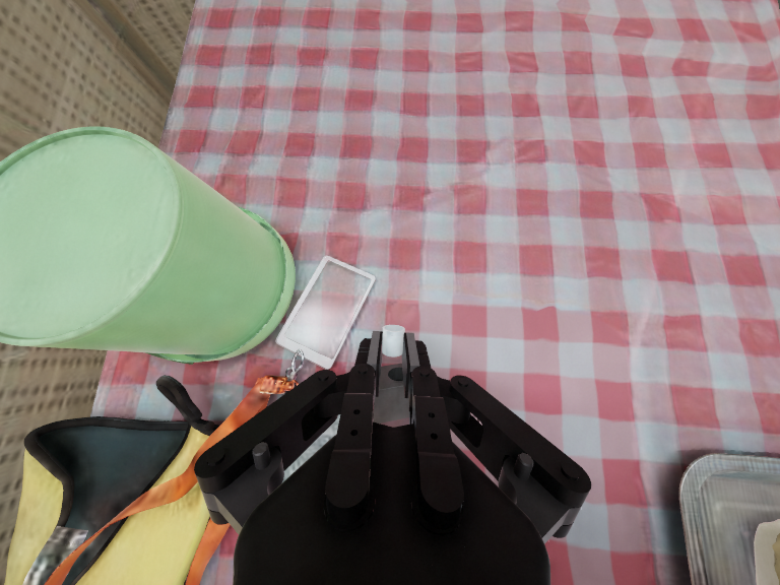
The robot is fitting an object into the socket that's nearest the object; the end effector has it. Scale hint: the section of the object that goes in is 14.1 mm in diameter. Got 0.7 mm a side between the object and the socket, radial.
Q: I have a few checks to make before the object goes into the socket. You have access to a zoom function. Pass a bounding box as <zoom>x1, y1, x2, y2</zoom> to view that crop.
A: <zoom>330, 320, 440, 430</zoom>
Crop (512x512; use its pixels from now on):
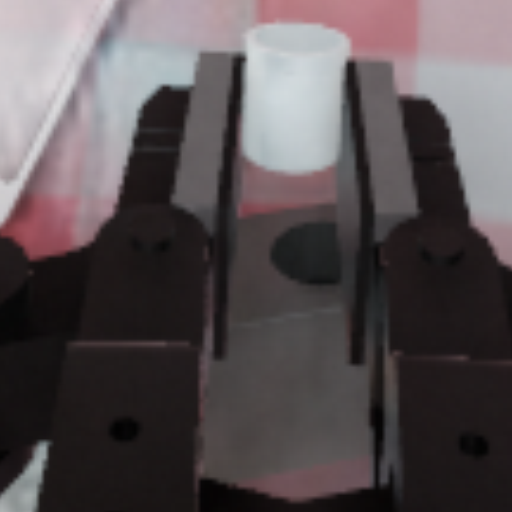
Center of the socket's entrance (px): [322, 251]
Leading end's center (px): [291, 154]
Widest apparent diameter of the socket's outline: 103 px
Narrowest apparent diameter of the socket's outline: 64 px
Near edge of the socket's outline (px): [324, 285]
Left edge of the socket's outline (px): [270, 253]
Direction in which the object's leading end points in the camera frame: [-0.05, 0.98, 0.19]
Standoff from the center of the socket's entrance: 18.3 mm
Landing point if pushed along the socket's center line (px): [296, 262]
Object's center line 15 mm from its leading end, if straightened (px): [286, 60]
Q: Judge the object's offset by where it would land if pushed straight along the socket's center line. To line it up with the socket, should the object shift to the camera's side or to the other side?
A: the other side
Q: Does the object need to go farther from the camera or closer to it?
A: Farther from the camera, by 2.4 mm.
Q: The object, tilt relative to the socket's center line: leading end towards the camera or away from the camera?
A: Towards
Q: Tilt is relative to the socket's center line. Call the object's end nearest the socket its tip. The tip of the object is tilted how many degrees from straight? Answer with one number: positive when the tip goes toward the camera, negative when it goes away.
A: +8°
